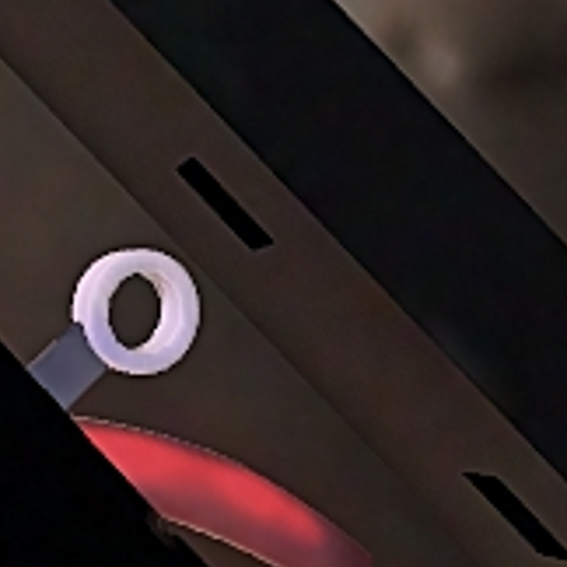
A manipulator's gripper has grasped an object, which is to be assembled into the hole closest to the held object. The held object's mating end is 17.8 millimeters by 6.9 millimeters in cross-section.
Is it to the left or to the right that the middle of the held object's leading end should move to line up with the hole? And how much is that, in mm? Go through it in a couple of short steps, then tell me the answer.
Leading end at (177, 269), hole at (223, 205)
Gap along the axis ≈ 14.4 mm
Pushed straight in, it lands at (238, 208)
Its miss has a component of 12.7 px to the right
Scale that way ≈ 6.41 px/mm
Offset = 12.7 / 6.41 = 2.0 mm
=> 2.0 mm left
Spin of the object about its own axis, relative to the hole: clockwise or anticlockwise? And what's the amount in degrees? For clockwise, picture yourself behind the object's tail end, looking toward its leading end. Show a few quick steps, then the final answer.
Across its leading end, its midline runs from (157, 245) to (196, 293)
Matched to the hole, that would run from (155, 246) to (199, 293)
So it's rolled about 12° clockwise
=> 12° clockwise
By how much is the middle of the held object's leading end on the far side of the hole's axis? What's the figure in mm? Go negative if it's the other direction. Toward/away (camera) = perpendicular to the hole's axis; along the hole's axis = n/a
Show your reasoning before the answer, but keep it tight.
Leading end at (177, 269), hole at (223, 205)
Gap along the axis ≈ 14.4 mm
Pushed straight in, it lands at (238, 208)
Its miss has a component of 7.9 px nearer to the camera
Scale that way ≈ 2.96 px/mm
Offset = 7.9 / 2.96 = 2.7 mm
=> -2.7
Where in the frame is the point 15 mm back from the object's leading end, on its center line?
(106, 338)
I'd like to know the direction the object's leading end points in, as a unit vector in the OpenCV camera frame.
[0.71, -0.66, 0.25]
